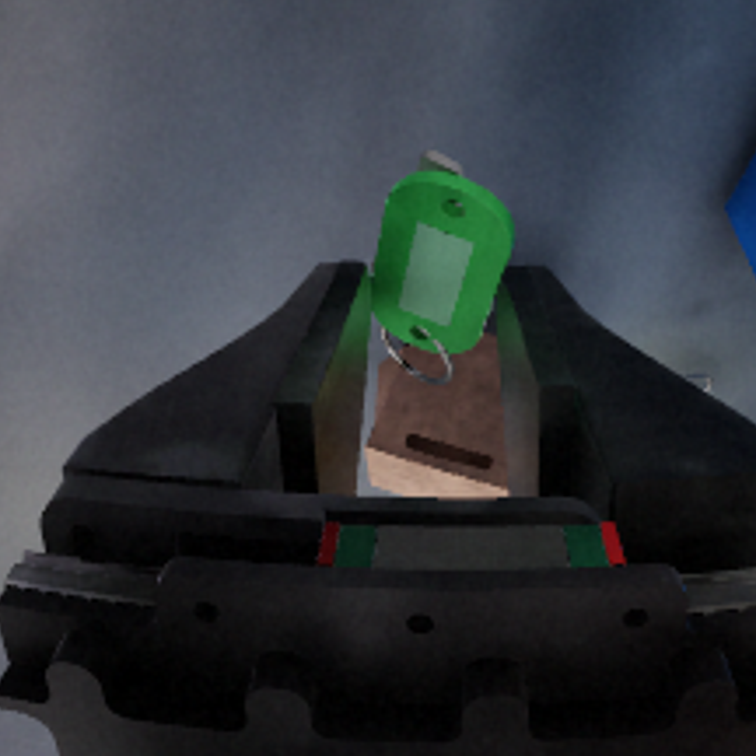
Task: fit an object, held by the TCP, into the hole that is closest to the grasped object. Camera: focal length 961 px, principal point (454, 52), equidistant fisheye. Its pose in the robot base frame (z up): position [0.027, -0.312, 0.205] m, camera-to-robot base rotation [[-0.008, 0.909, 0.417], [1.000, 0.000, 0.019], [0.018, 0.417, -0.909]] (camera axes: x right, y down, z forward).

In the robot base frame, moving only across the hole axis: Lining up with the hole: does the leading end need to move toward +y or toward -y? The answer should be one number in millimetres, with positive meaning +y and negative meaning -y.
+8
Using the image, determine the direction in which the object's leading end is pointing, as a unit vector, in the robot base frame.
[0.95, -0.13, -0.29]
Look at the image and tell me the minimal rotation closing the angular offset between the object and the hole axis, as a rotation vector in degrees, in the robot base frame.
[2, 1, 7]
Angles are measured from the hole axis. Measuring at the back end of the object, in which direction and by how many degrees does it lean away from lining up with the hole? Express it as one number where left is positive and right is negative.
-7°
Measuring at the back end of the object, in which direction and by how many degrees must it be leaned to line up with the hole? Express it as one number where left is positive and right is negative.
+7°
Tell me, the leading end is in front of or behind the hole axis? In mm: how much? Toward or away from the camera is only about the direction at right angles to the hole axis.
behind, 5 mm
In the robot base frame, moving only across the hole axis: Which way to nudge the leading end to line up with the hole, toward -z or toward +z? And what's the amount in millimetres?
+z, 4 mm
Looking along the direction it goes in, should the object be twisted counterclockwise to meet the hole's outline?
Yes.
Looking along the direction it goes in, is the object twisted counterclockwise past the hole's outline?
No.
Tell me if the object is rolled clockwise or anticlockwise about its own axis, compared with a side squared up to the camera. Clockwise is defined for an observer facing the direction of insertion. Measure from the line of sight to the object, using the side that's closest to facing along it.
clockwise
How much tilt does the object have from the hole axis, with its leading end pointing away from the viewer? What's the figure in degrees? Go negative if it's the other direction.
-1
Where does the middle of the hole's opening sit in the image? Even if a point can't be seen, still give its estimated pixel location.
(448, 452)
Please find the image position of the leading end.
(410, 372)
